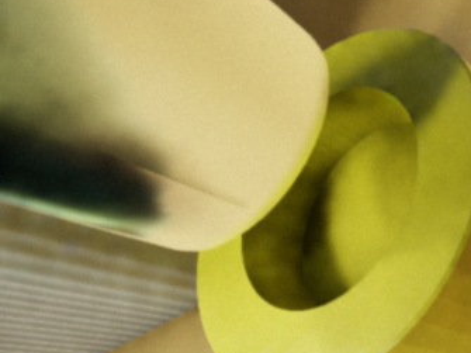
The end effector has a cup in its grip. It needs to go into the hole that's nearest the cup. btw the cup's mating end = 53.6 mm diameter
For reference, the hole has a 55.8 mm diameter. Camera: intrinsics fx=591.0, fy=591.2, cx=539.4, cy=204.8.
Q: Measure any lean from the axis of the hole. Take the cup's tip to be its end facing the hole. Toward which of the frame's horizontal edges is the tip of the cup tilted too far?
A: Toward the bottom edge
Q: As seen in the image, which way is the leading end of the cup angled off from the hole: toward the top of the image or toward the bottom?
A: bottom
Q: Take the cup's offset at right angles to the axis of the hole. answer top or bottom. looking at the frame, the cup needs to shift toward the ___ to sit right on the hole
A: bottom
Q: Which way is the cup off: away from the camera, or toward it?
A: away
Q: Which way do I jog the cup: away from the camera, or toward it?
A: toward
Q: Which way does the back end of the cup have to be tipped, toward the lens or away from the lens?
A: Toward the lens
